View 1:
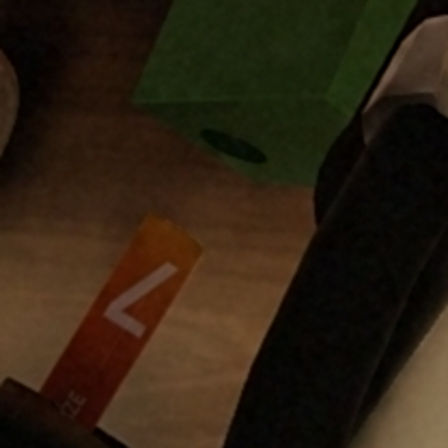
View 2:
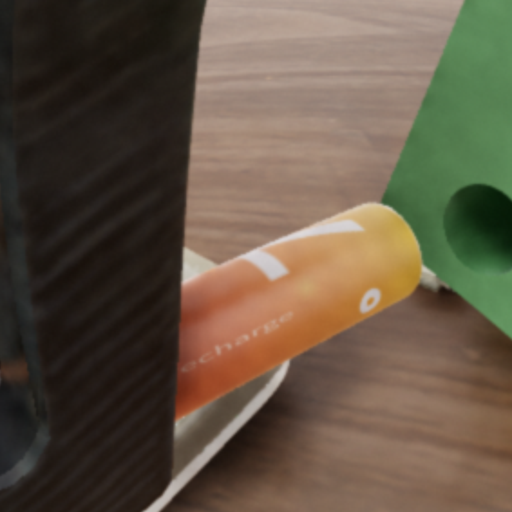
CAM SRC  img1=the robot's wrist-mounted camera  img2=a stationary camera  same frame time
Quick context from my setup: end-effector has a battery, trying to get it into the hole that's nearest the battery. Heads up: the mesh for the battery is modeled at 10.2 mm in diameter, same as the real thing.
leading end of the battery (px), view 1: (177, 230)
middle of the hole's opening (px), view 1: (233, 146)
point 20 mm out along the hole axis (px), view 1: (179, 270)
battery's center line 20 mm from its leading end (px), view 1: (106, 345)
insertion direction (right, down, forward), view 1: [0.40, -0.92, -0.06]
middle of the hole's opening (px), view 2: (484, 230)
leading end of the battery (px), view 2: (386, 249)
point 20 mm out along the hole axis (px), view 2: (379, 285)
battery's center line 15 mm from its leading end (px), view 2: (268, 305)
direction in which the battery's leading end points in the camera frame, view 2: [0.78, -0.45, 0.43]
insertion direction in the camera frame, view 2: [0.69, -0.44, 0.57]
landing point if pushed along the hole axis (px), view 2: (463, 213)
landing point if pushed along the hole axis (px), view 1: (218, 136)
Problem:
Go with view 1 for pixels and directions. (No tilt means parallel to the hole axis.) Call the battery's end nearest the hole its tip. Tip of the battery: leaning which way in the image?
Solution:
Right
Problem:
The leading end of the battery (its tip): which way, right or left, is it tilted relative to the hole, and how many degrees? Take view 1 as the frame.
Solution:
Right, 9°
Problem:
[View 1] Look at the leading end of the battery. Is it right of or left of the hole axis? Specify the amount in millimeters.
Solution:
2.6 mm left
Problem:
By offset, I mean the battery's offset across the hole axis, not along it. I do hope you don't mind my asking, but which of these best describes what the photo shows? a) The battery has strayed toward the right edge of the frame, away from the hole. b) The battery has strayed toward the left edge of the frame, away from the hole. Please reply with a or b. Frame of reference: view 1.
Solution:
b
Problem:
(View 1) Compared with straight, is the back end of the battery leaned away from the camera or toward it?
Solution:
Away from the camera
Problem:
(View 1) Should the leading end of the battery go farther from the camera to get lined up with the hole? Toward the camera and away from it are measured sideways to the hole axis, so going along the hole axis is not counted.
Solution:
yes
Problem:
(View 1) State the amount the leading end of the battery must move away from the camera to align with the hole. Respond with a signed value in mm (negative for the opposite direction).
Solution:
1.9
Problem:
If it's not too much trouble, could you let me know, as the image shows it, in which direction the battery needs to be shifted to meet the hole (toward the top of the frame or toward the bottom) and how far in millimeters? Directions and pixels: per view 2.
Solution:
Toward the bottom of the frame, 2.8 mm
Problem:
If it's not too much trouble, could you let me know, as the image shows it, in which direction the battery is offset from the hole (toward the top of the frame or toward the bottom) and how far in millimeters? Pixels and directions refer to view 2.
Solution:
Toward the top of the frame, 2.8 mm
